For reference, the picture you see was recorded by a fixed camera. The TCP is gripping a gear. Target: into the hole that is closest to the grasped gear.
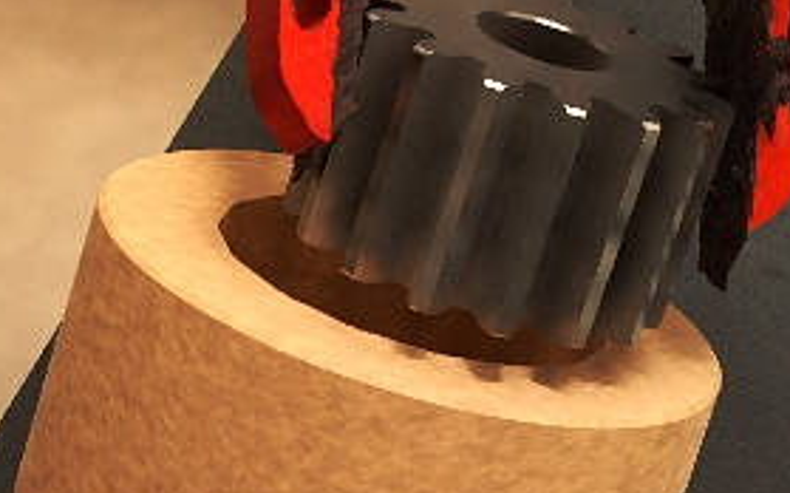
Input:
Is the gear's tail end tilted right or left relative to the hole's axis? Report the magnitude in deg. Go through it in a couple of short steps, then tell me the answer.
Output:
Leading end at (471, 260)
20 mm back along its center line: (529, 89)
If it were straight, that would be at (527, 87)
The difference has a component of 2.7 px right
At about 9.5 px/mm, that's 2.7 / 9.5 = 0.3 mm
Its tail end leans asin(0.3 / 20) = 1° that way, so its leading end points left
Answer: Right, 1°

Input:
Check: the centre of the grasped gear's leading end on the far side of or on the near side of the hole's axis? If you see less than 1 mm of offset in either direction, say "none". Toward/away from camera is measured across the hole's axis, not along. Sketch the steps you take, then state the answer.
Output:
Leading end at (471, 260), hole at (413, 278)
Gap along the axis ≈ 6.1 mm
Pushed straight in, it lands at (455, 311)
Its miss has a component of 19.4 px to the near side
Scale that way ≈ 2.91 px/mm
Offset = 19.4 / 2.91 = 6.7 mm
Answer: Near side
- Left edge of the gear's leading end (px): (283, 197)
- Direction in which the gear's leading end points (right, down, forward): [-0.30, 0.89, 0.34]
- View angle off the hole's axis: 72°
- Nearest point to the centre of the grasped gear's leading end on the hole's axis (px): (429, 227)
